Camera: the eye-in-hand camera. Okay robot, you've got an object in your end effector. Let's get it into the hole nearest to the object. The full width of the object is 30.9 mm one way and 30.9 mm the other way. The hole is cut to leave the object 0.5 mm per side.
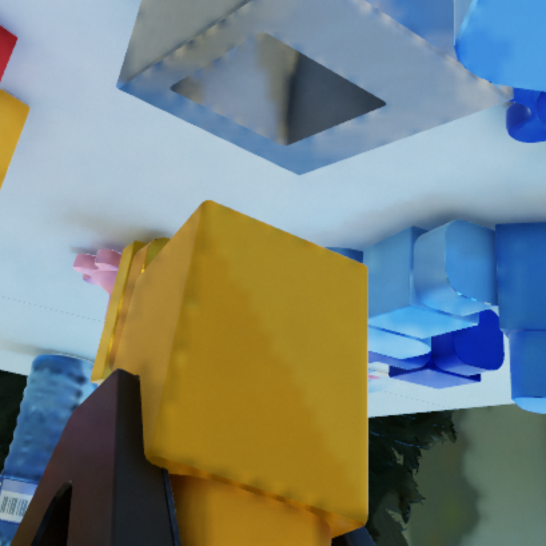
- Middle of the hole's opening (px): (275, 96)
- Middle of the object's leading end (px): (247, 273)
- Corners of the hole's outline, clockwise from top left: (167, 88), (262, 30), (389, 104), (284, 146)
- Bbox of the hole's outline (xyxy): [167, 30, 389, 146]
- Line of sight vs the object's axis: 59°
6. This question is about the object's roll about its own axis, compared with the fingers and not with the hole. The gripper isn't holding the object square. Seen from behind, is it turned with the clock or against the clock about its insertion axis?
It's turned against the clock.
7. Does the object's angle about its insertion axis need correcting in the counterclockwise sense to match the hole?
No.
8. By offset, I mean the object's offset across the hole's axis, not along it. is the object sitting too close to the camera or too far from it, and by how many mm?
too far from the camera, 2 mm
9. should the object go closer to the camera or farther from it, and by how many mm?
closer to the camera, 2 mm
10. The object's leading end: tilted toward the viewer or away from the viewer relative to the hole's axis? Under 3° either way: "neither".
Away
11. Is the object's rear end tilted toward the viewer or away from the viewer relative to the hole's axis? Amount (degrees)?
Toward, 15°
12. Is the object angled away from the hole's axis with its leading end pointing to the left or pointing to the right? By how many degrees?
Left, 1°
